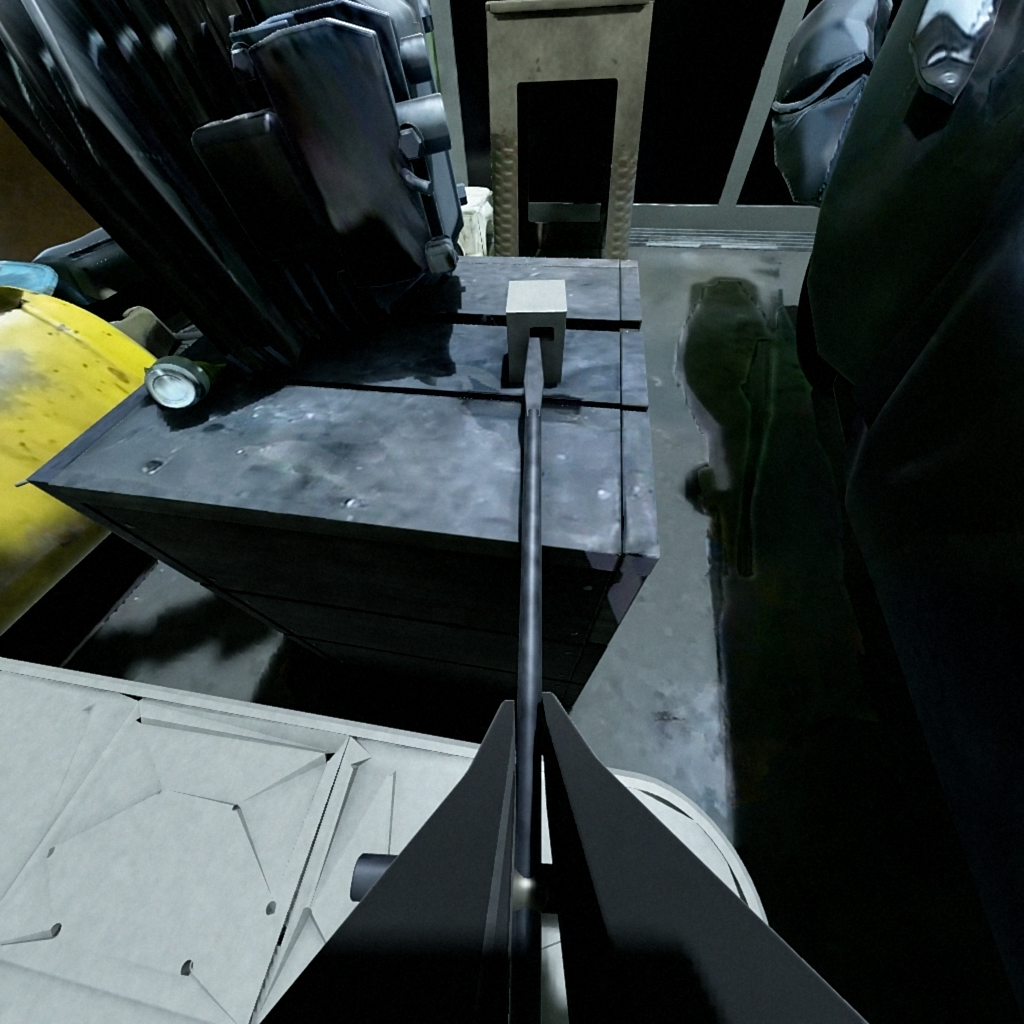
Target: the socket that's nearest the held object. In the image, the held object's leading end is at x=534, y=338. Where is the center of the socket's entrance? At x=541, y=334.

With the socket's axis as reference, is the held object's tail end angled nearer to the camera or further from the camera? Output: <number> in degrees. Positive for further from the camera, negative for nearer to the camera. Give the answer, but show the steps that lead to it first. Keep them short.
Leading end at x=534, y=338
50 mm back along its center line: x=533, y=417
If it were straight, that would be at x=532, y=403
The difference has a component of 14.2 px further from the camera
At about 1.96 px/mm, that's 14.2 / 1.96 = 7.2 mm
Its tail end leans asin(7.2 / 50) = 8° that way, so its leading end points nearer to the camera
Answer: 8
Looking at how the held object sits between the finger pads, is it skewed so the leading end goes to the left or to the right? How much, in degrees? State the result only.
right, 3°
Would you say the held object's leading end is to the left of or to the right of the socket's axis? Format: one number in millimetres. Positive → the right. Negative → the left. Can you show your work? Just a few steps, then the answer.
Leading end at x=534, y=338, socket at x=541, y=334
Gap along the axis ≈ 3.3 mm
Pushed straight in, it lands at x=534, y=334
Its miss has a component of 7.5 px to the left
Scale that way ≈ 2.05 px/mm
Offset = 7.5 / 2.05 = 3.7 mm
Answer: -3.7
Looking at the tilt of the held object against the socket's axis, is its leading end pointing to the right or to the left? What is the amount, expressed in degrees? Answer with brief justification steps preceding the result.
Leading end at x=534, y=338
50 mm back along its center line: x=533, y=417
If it were straight, that would be at x=532, y=403
The difference has a component of 0.6 px to the right
At about 2.43 px/mm, that's 0.6 / 2.43 = 0.2 mm
Its tail end leans asin(0.2 / 50) = 0° that way
Answer: 0°
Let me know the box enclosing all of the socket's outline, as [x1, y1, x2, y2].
[529, 327, 554, 341]
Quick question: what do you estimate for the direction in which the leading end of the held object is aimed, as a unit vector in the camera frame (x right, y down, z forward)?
[0.04, -0.88, 0.46]
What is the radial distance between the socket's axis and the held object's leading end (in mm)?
3.7 mm
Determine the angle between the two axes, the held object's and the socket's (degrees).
8°
